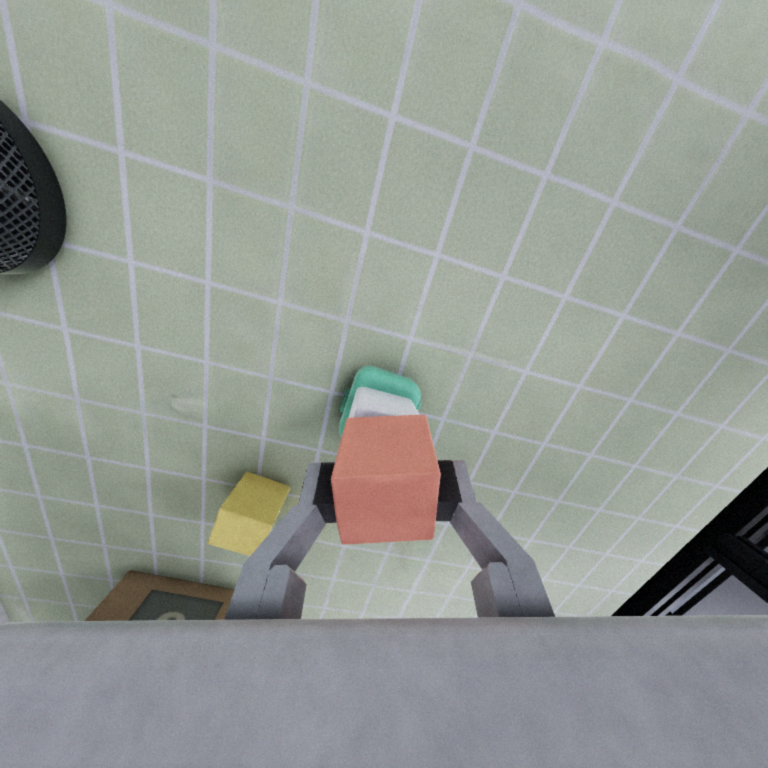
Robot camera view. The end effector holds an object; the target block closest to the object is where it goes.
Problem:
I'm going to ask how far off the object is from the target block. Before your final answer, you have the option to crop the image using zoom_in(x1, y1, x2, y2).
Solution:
zoom_in(270, 370, 470, 570)
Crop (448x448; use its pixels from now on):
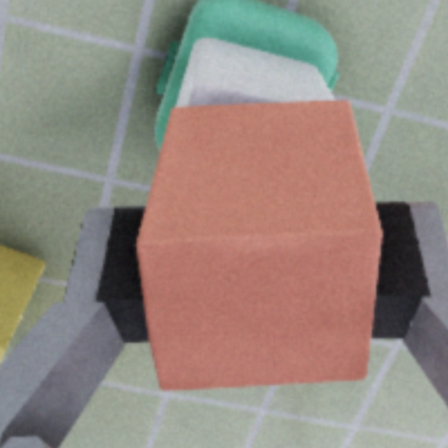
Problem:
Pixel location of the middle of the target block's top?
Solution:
(253, 166)
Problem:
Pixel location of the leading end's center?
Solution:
(262, 172)
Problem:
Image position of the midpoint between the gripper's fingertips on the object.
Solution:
(261, 214)
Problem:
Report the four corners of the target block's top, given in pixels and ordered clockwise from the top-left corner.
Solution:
(195, 80), (354, 121), (302, 242), (156, 209)
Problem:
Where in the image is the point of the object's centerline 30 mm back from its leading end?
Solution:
(266, 301)
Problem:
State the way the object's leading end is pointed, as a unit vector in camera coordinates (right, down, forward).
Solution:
[-0.01, -0.46, 0.89]
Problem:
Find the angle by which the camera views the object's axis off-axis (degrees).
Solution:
42°
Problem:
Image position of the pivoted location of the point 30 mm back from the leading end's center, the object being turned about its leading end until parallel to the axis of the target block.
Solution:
(269, 288)
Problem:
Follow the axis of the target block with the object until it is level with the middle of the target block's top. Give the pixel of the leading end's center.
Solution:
(262, 166)
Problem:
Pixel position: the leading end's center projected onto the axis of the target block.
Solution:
(253, 172)
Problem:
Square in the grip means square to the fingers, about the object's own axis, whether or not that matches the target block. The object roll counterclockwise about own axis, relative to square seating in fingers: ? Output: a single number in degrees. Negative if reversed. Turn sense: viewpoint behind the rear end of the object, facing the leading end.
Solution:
0
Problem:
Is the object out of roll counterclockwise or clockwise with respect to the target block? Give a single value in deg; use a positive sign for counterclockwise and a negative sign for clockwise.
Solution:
18
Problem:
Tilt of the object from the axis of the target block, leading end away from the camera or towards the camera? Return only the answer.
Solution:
Towards
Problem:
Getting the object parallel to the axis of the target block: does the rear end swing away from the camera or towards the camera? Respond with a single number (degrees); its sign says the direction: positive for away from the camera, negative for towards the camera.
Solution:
-5
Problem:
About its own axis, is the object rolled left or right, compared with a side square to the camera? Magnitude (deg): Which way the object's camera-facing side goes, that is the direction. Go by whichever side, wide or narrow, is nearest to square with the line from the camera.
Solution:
Right, 1°
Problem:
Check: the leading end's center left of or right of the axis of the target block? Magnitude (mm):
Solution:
Right, 1.9 mm
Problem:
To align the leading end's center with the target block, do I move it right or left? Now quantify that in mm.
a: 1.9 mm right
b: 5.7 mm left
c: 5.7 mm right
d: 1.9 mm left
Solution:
d
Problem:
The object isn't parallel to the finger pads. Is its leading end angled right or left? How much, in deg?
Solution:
Left, 1°
